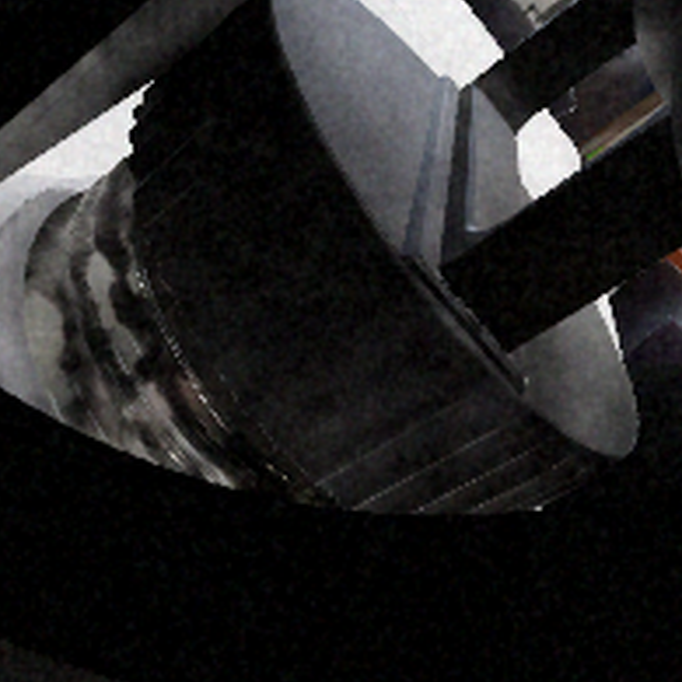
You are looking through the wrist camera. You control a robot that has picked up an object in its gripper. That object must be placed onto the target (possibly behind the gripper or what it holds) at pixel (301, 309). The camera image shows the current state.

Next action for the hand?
Move the object 2.6 mm to the far side. Then guide it straight on.
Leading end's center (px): (336, 289)
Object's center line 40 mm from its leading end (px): (597, 100)
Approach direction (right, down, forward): [-0.77, 0.57, 0.29]
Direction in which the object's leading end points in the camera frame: [-0.77, 0.57, 0.28]
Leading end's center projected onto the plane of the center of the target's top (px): (296, 317)
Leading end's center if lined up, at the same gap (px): (341, 281)
